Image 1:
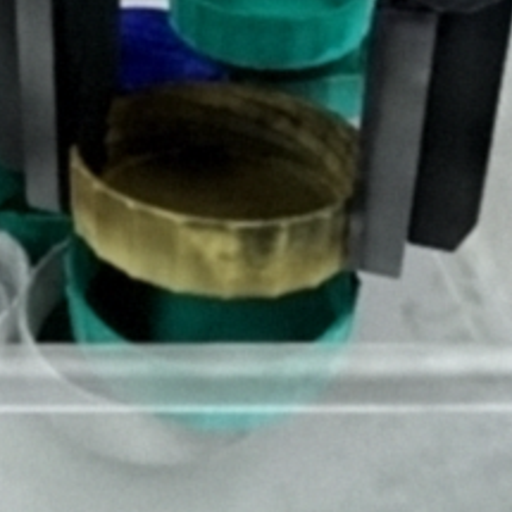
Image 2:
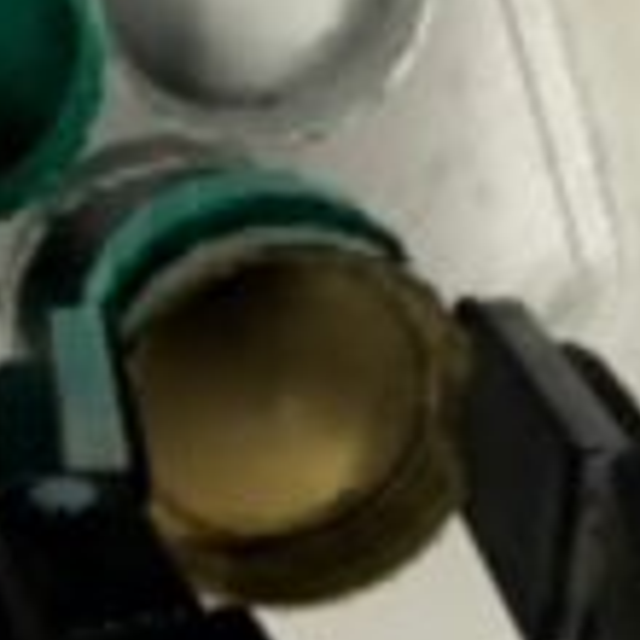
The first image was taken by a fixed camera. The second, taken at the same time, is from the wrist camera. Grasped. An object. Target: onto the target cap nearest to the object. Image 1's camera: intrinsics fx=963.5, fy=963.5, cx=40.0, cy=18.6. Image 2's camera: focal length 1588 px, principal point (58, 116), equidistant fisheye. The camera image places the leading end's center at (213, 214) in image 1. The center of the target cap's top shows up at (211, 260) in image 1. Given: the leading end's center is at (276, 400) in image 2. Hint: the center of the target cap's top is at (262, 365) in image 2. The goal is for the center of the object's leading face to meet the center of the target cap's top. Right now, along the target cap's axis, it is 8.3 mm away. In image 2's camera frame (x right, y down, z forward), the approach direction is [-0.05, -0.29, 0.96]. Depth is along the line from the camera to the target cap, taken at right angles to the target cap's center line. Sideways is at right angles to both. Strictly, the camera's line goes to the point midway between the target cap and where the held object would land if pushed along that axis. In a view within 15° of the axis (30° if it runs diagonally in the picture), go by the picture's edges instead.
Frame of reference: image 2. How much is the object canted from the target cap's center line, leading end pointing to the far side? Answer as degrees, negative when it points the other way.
7

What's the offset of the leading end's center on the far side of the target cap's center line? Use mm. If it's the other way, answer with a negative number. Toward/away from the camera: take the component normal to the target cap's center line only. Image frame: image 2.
0.1

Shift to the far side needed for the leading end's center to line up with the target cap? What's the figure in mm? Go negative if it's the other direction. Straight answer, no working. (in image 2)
-0.1

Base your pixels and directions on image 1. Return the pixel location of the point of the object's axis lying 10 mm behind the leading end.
(217, 149)

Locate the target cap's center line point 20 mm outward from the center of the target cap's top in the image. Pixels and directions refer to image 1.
(216, 143)

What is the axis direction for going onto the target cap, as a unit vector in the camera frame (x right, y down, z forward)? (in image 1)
[0.05, 0.88, 0.46]

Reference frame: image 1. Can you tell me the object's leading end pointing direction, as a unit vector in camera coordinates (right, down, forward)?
[0.01, 0.94, 0.35]

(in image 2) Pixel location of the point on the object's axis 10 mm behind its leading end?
(292, 433)

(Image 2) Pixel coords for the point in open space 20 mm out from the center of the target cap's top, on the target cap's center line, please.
(296, 451)

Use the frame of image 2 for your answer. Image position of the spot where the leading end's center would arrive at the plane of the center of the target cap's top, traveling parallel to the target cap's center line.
(262, 366)

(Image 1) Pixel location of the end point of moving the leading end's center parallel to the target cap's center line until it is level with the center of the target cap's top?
(211, 260)

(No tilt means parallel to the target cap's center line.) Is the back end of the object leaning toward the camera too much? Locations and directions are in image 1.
No

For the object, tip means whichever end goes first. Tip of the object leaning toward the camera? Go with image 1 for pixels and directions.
Yes
